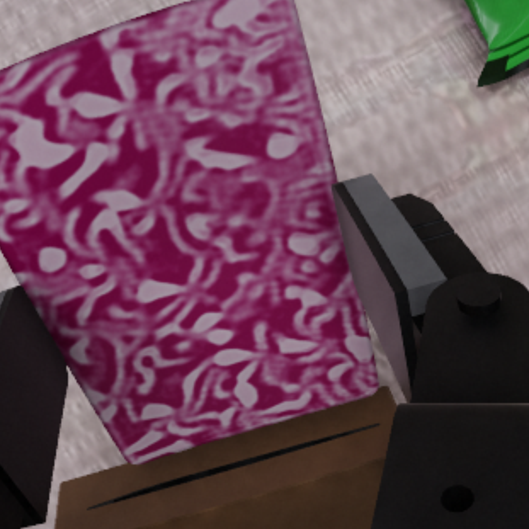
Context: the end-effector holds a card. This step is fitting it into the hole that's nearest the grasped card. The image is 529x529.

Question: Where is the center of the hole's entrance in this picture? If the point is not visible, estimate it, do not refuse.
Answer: (228, 466)
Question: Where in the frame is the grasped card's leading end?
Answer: (253, 430)
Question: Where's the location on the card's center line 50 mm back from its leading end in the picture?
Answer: (175, 237)
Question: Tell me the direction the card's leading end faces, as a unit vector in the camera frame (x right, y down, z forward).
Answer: [0.25, 0.69, 0.68]
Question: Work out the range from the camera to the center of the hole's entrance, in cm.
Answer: 15.3 cm
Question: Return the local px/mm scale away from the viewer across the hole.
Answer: 3.0
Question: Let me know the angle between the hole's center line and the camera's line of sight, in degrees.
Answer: 47°
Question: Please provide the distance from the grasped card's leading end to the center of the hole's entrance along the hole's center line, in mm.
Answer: 10 mm
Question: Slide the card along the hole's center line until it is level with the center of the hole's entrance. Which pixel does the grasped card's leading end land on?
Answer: (266, 462)
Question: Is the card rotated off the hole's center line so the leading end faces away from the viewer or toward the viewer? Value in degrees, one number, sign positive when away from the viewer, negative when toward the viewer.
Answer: 6
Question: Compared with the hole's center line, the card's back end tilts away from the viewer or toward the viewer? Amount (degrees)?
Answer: Toward, 6°
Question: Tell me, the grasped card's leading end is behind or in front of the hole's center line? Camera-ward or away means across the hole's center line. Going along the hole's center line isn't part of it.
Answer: In front
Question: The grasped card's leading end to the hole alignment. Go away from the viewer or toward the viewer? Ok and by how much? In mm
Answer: Away, 3 mm
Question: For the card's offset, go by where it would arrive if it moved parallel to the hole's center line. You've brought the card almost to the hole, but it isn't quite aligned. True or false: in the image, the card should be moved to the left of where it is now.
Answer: True
